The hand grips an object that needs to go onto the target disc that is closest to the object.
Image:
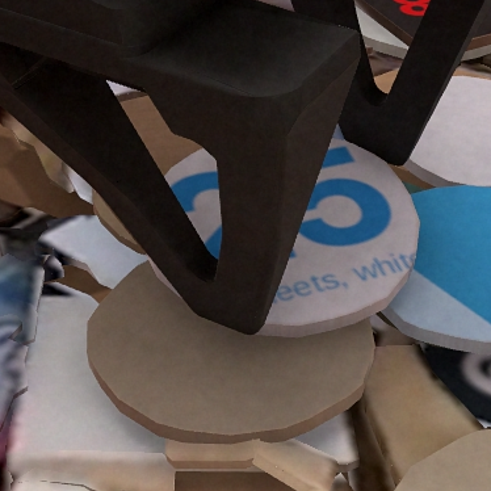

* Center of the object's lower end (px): (287, 230)
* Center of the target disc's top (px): (235, 327)
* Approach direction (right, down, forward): [-0.11, 0.73, 0.67]
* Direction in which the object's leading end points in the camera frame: [-0.15, 0.64, 0.75]
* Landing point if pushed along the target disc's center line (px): (287, 245)
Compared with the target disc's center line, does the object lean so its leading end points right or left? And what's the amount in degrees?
Left, 1.6°
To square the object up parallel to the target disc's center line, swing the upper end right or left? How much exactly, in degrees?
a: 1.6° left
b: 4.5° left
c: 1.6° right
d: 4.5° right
a
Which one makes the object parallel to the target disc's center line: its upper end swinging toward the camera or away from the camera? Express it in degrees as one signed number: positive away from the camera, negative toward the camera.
7.3
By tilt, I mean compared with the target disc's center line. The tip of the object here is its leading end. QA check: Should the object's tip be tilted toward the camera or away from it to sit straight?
The tip should be tilted 7.3° toward the camera.
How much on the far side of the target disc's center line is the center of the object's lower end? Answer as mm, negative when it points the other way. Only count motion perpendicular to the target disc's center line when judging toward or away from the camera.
25.8
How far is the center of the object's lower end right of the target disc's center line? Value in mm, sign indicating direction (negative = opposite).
10.7
